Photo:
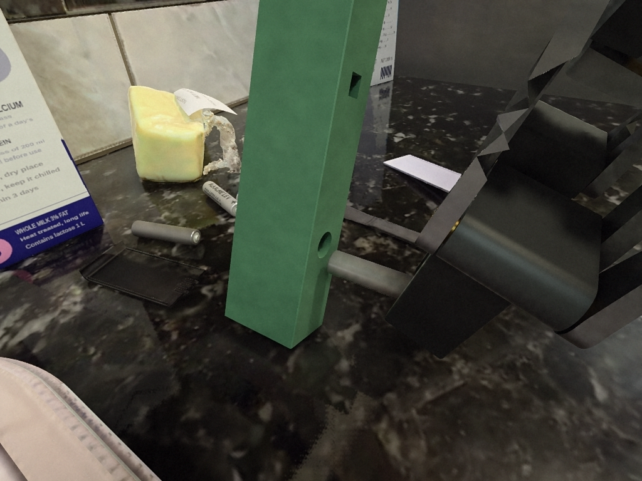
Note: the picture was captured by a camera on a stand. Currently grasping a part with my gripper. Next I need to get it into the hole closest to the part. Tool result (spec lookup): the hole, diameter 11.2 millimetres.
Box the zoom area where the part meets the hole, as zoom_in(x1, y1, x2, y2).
zoom_in(290, 180, 420, 310)
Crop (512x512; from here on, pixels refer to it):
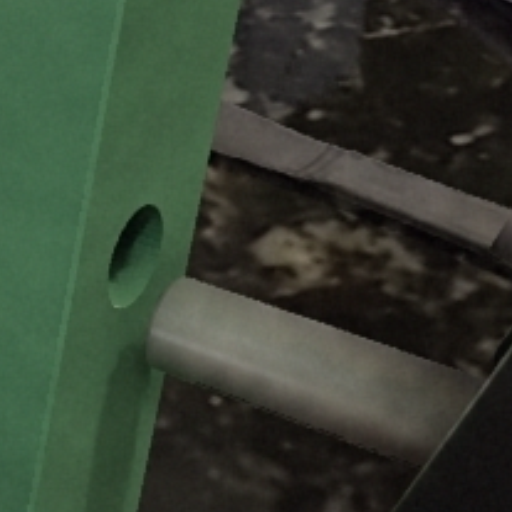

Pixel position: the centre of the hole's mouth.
[135, 256]

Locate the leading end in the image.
[164, 320]

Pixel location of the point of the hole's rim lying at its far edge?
[155, 264]

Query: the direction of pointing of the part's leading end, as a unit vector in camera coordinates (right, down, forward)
[-0.86, -0.29, 0.42]

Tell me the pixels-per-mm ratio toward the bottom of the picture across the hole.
9.7

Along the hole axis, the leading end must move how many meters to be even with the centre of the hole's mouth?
0.003 m

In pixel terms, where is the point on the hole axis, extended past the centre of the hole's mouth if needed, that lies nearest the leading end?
[163, 265]

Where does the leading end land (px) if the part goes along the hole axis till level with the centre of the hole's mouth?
[137, 311]

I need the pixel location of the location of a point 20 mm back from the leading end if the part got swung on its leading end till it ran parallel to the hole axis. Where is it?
[340, 383]

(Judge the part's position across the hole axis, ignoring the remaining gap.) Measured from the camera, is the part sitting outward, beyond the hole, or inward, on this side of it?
Outward

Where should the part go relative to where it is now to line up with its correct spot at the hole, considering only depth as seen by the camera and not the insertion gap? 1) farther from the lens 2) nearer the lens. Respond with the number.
2

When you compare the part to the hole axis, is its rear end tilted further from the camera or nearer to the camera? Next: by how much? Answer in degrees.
0°
